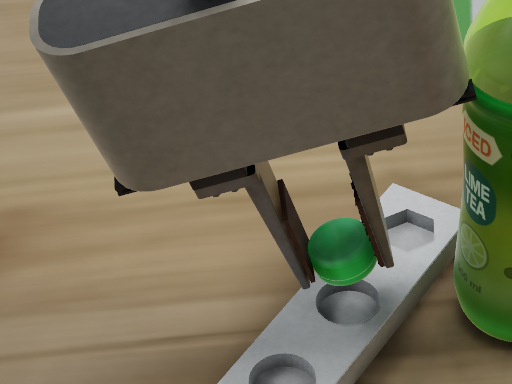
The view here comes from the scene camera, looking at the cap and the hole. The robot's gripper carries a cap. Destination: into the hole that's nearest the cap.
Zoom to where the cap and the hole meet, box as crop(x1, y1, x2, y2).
crop(230, 180, 410, 360)
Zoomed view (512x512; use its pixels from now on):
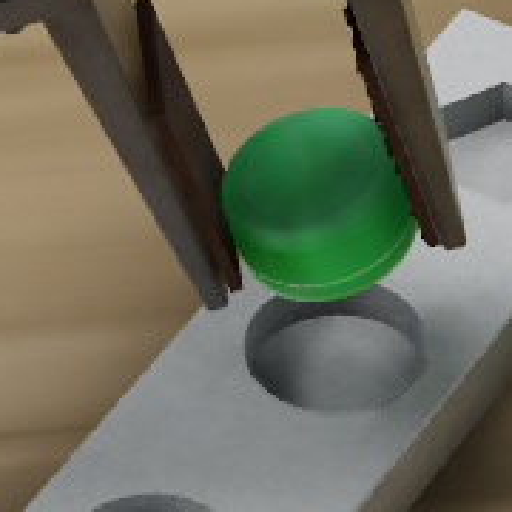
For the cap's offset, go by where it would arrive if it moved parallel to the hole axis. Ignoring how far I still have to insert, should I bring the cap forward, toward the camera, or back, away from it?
I should bring it back.
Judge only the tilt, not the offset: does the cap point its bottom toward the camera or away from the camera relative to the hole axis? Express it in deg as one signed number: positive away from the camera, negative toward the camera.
2
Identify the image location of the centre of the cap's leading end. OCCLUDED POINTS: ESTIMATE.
(331, 232)
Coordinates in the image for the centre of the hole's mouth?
(335, 343)
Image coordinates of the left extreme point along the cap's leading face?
(244, 250)
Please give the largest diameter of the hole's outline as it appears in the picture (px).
184
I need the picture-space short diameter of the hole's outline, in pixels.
134
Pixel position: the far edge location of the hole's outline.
(332, 277)
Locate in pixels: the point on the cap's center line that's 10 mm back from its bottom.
(315, 191)
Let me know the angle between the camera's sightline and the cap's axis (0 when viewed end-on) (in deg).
45
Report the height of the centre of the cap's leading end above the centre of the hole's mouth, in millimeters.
29.0
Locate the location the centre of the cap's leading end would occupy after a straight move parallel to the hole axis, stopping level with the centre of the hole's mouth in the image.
(337, 355)
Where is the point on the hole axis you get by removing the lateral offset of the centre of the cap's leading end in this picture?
(329, 221)
